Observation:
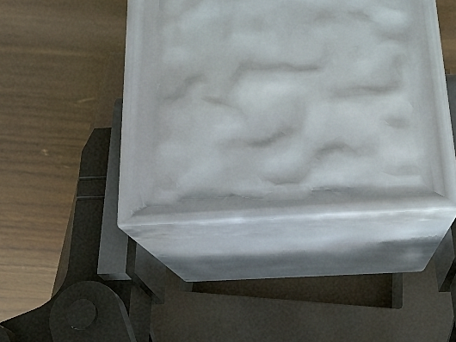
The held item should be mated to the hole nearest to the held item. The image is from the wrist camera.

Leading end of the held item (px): (297, 171)
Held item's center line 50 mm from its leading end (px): (279, 79)
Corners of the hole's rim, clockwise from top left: (205, 110), (403, 122), (402, 309), (178, 291)
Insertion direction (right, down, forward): [0.04, 0.44, 0.90]
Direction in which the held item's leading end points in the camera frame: [0.11, 0.32, 0.94]
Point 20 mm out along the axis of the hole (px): (297, 169)
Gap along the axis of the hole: 18.3 mm
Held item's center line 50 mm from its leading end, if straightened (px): (300, 47)
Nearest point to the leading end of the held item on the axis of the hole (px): (297, 172)
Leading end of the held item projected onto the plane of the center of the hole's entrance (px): (297, 200)
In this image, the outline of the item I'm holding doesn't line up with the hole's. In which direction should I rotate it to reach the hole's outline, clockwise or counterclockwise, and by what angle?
Clockwise, 6°.
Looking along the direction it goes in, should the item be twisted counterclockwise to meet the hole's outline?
No.
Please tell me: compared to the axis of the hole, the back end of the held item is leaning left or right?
Left
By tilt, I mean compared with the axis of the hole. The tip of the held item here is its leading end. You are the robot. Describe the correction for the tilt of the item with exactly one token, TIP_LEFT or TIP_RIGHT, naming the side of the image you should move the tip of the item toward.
TIP_LEFT
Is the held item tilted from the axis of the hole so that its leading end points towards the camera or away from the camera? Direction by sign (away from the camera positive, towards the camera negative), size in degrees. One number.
7
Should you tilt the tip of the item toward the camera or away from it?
toward
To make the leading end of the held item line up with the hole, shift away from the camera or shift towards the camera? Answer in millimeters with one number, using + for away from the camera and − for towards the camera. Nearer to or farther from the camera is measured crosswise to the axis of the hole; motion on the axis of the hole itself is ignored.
-0.5
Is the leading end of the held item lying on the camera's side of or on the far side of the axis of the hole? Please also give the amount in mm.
Far side, 0.5 mm
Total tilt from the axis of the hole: 8°
